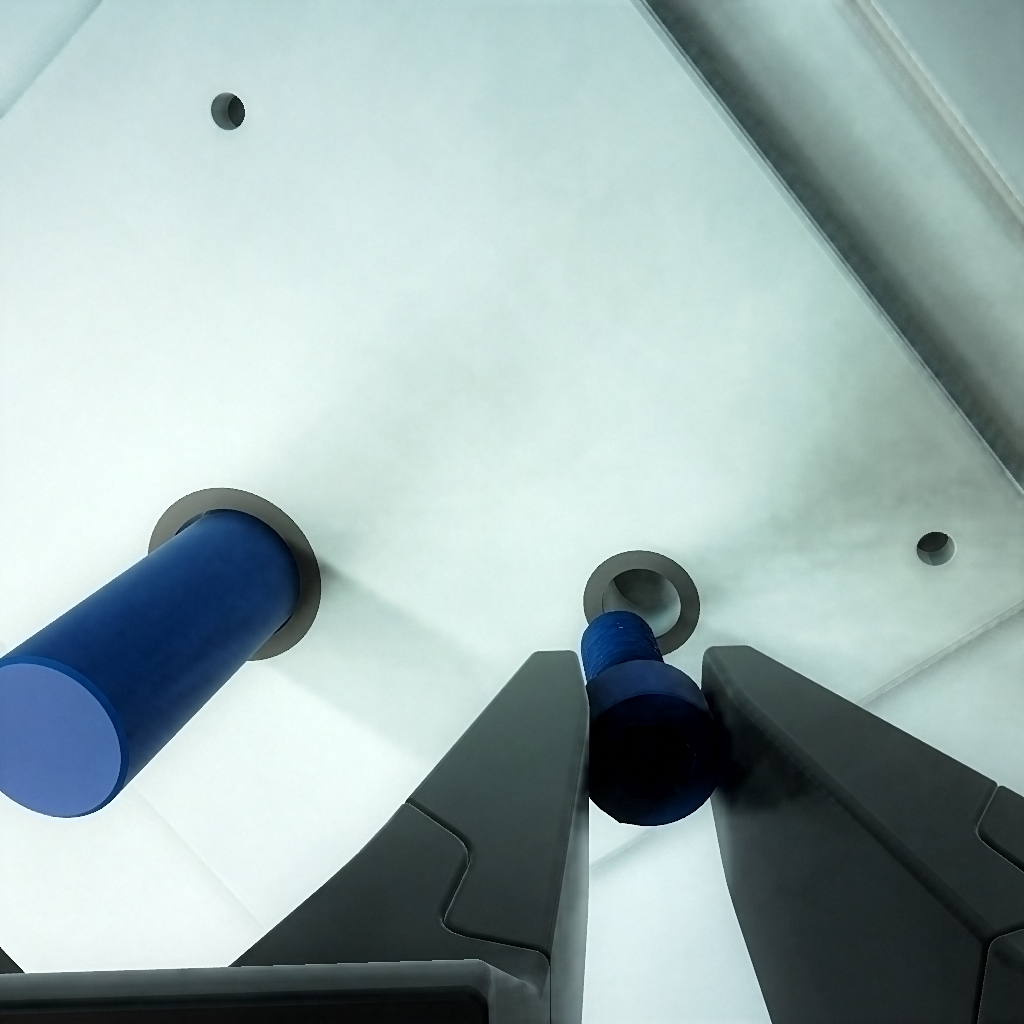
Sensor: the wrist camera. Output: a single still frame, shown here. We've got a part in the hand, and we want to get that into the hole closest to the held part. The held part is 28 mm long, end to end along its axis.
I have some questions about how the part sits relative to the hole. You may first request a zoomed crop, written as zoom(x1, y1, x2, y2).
zoom(460, 530, 750, 820)
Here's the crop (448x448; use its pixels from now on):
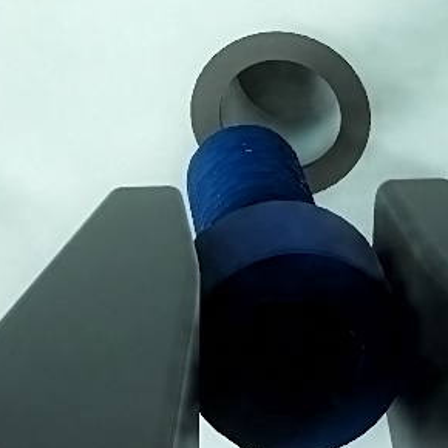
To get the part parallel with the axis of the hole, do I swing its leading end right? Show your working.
Leading end at (242, 175)
20 mm back along its center line: (277, 294)
If it were straight, that would be at (203, 313)
The difference has a component of 66.6 px right
At about 16.84 px/mm, that's 66.6 / 16.84 = 4.0 mm
Its back end leans asin(4.0 / 20) = 12° that way, so its leading end points left
Answer: yes
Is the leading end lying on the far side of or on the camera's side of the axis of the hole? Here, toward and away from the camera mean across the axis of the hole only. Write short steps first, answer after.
Leading end at (242, 175), hole at (279, 116)
Gap along the axis ≈ 5.6 mm
Pushed straight in, it lands at (251, 144)
Its miss has a component of 33.9 px away from the camera
Scale that way ≈ 12.55 px/mm
Offset = 33.9 / 12.55 = 2.7 mm
Answer: far side
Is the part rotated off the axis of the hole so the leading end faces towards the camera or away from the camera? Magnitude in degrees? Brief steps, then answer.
Leading end at (242, 175)
20 mm back along its center line: (277, 294)
If it were straight, that would be at (203, 313)
The difference has a component of 34.2 px towards the camera
At about 14.73 px/mm, that's 34.2 / 14.73 = 2.3 mm
Its back end leans asin(2.3 / 20) = 7° that way, so its leading end points away from the camera
Answer: 7 degrees away
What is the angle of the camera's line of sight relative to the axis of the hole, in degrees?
23
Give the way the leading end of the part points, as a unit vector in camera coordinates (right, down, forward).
[-0.02, -0.25, 0.97]
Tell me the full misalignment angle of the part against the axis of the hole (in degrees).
13
